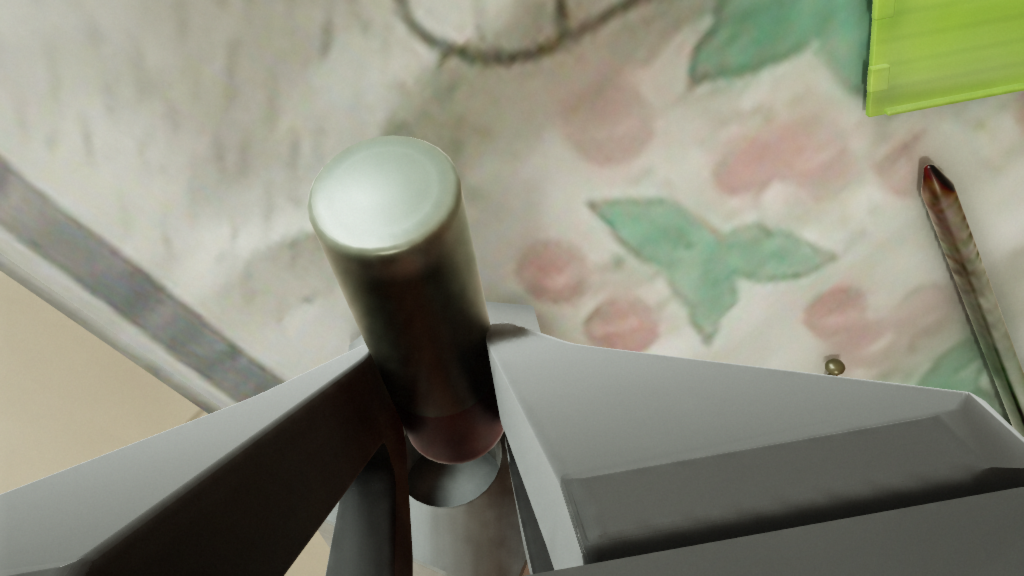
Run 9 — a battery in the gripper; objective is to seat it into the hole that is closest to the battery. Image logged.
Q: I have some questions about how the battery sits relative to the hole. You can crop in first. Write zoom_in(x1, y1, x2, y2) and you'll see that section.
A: zoom_in(230, 126, 680, 576)
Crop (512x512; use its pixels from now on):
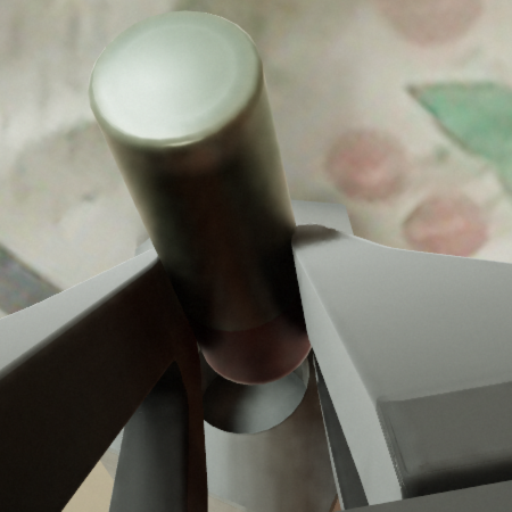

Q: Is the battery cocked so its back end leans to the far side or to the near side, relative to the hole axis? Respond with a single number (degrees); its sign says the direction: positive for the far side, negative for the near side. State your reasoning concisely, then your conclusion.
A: Leading end at (259, 335)
50 mm back along its center line: (172, 71)
If it were straight, that would be at (210, 71)
The difference has a component of 7.8 px to the far side
At about 9.75 px/mm, that's 7.8 / 9.75 = 0.8 mm
Its back end leans asin(0.8 / 50) = 1° that way, so its leading end points to the near side
So: 1

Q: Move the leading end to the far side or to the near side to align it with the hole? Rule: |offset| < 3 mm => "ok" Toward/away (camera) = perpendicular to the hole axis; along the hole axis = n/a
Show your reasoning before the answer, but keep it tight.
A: Leading end at (259, 335), hole at (246, 372)
Gap along the axis ≈ 4.8 mm
Pushed straight in, it lands at (262, 351)
Its miss has a component of 16.8 px to the far side
Scale that way ≈ 7.49 px/mm
Offset = 16.8 / 7.49 = 2.2 mm
So: ok

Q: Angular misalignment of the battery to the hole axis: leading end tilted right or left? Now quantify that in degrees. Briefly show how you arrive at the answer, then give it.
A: Leading end at (259, 335)
50 mm back along its center line: (172, 71)
If it were straight, that would be at (210, 71)
The difference has a component of 37.1 px left
At about 12.72 px/mm, that's 37.1 / 12.72 = 2.9 mm
Its back end leans asin(2.9 / 50) = 3° that way, so its leading end points right
So: Right, 3 deg

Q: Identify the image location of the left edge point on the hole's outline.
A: (183, 386)

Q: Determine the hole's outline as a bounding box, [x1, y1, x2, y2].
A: [183, 315, 309, 433]

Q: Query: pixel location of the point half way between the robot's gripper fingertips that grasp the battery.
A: (244, 287)

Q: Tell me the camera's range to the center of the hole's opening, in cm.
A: 12.6 cm

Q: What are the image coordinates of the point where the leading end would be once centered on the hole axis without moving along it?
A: (242, 357)
